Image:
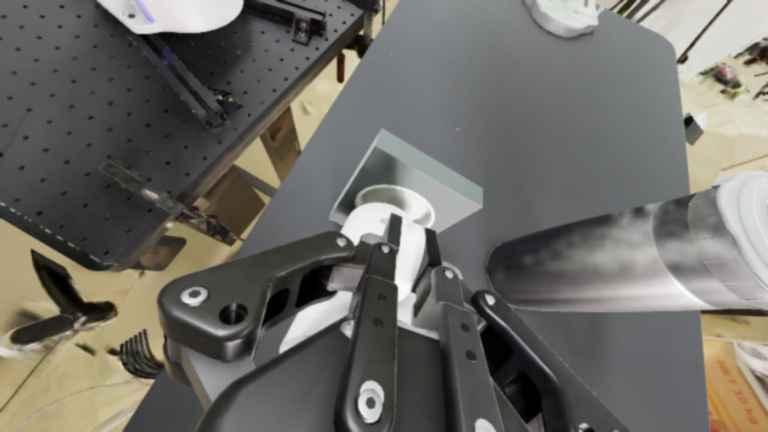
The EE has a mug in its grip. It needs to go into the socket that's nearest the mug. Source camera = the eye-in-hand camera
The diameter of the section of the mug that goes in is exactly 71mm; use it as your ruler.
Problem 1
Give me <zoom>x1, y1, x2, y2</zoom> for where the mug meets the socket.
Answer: <zoom>310, 120, 470, 280</zoom>
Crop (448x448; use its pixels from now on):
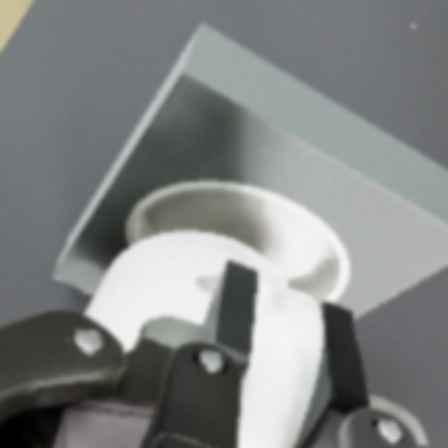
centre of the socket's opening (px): (234, 259)
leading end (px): (199, 308)
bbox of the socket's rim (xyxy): [134, 188, 339, 316]
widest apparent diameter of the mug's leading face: 193 px
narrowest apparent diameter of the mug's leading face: 141 px
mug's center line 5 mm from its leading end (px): (196, 317)
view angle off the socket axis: 55.5°
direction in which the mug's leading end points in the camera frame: [0.15, -0.62, 0.77]
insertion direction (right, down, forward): [0.23, -0.80, 0.55]
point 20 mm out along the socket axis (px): (222, 307)
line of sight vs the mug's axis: 42.9°
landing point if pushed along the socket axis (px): (208, 274)
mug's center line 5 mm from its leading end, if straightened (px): (195, 319)
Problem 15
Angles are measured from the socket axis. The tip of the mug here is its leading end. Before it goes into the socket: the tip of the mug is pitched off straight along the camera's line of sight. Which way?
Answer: Away from the lens
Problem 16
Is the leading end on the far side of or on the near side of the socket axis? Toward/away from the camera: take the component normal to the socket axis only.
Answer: far side
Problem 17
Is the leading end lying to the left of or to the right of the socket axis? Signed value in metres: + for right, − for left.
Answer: -0.0076
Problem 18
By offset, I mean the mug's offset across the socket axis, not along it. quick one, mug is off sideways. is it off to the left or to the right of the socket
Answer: to the left
